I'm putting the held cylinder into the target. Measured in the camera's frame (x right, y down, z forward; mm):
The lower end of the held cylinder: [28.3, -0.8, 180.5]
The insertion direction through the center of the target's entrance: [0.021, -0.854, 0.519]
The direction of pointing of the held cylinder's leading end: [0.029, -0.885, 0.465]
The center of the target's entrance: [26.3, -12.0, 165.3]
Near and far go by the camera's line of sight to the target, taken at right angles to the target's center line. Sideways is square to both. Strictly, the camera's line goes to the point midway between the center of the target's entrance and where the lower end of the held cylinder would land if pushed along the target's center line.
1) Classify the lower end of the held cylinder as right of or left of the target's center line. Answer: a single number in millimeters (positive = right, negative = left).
-1.2

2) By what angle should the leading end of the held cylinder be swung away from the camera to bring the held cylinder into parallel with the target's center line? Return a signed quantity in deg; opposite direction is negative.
3

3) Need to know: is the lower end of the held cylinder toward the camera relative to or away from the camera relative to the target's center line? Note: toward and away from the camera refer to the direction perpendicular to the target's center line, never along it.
away

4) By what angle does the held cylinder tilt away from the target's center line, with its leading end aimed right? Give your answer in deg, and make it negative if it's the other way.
1
